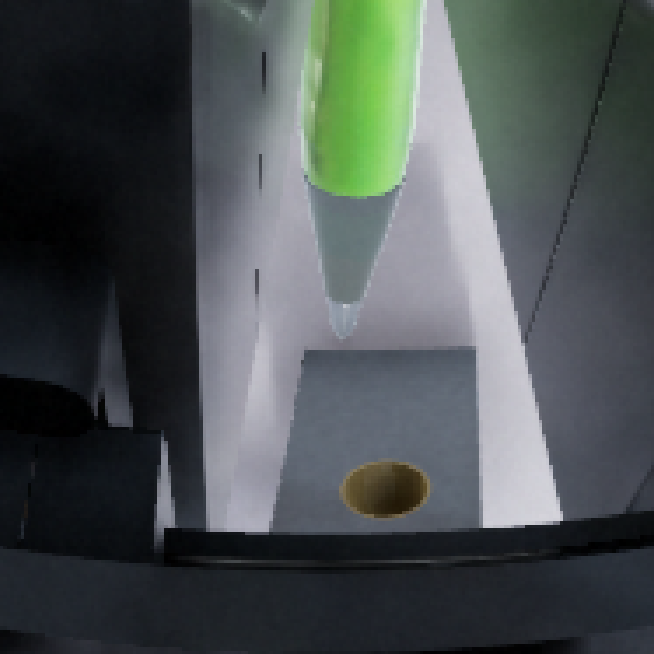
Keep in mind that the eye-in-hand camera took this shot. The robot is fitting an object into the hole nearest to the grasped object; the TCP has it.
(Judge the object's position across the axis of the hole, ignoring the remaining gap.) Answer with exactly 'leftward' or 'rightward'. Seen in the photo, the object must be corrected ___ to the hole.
rightward
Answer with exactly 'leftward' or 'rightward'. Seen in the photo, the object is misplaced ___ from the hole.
leftward
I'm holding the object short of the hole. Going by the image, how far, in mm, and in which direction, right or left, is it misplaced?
4.0 mm, left
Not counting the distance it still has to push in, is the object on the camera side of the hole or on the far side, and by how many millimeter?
On the far side, 2.0 mm.
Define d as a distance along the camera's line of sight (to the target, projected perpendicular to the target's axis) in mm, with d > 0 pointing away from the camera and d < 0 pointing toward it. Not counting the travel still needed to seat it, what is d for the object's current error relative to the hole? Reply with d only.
2.0
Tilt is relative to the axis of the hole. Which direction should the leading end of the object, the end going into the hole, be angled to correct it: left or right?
right
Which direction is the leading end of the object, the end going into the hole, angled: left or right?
left
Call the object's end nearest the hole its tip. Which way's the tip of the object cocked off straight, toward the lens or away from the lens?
Away
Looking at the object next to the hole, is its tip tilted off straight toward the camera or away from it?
Its tip is tilted off away from the camera.
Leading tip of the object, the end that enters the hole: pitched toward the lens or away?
Away
